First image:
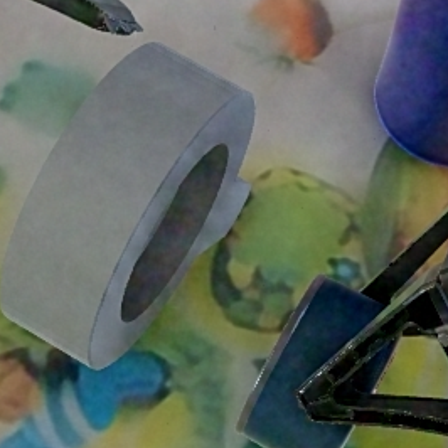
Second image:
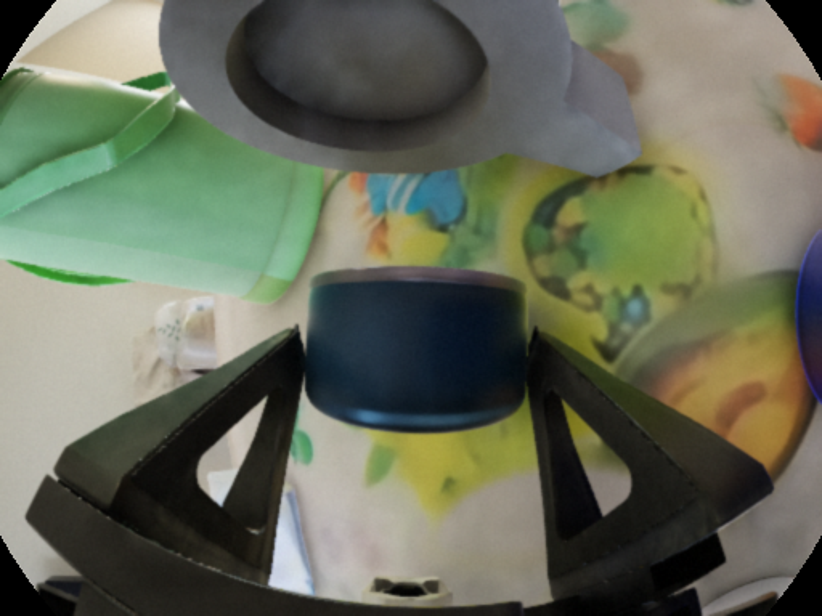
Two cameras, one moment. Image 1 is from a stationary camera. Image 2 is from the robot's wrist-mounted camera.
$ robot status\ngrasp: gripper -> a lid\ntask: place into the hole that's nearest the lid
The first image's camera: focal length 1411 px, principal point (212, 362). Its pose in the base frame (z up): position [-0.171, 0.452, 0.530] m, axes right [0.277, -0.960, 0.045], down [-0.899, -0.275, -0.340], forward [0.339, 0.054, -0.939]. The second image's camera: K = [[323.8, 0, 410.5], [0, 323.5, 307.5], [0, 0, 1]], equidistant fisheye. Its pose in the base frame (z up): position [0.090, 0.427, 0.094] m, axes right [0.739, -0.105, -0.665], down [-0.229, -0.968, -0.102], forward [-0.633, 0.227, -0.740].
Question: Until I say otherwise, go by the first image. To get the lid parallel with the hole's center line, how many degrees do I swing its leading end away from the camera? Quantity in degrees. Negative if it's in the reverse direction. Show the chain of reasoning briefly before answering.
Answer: If it were straight, the lid would be seen about 84° from end-on
It's seen about 87° from end-on
Its back end leans 87 - 84 = 3° away from the camera, so its leading end points toward the camera
So: 3

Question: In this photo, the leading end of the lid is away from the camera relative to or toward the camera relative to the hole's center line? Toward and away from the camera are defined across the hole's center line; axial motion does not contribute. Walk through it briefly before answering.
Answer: The first image: leading end at (276, 351), hole at (175, 234)
The second image: leading end at (418, 284), hole at (353, 88)
Let g be the gap along the axis, d the offset away from the first image's camera, and s the offset downward in the first image
s ≈ 19.2 mm
In the first image it looks 56.9 mm out along the axis: 0.98 g + 0.21 d = 56.9
In the second image it looks 32.3 mm across the axis (right is positive): 0.99 d - 0.17 s = 32.3
Solving: g = 50.4 mm, d = 35.9 mm
So: away

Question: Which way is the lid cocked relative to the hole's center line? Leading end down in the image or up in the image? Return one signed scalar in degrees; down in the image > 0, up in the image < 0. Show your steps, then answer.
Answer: Leading end at (276, 351)
10 mm back along its center line: (298, 363)
If it were straight, that would be at (298, 364)
The difference has a component of 0.7 px up in the image
At about 2.56 px/mm, that's 0.7 / 2.56 = 0.3 mm
Its back end leans asin(0.3 / 10) = 2° that way, so its leading end points down in the image
So: 2

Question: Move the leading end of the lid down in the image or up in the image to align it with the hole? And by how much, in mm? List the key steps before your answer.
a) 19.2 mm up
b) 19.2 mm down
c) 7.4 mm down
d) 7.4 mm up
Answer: Leading end at (276, 351), hole at (175, 234)
Gap along the axis ≈ 50.5 mm
Pushed straight in, it lands at (166, 287)
Its miss has a component of 50.2 px down in the image
Scale that way ≈ 2.61 px/mm
Offset = 50.2 / 2.61 = 19.2 mm
So: a
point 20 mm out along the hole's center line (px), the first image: (221, 260)
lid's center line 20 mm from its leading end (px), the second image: (416, 345)
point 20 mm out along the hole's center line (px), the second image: (340, 144)
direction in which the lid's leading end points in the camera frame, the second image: [0.03, -1.00, 0.05]
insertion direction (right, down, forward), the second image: [0.09, -0.99, 0.05]
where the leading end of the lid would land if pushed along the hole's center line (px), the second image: (430, 150)
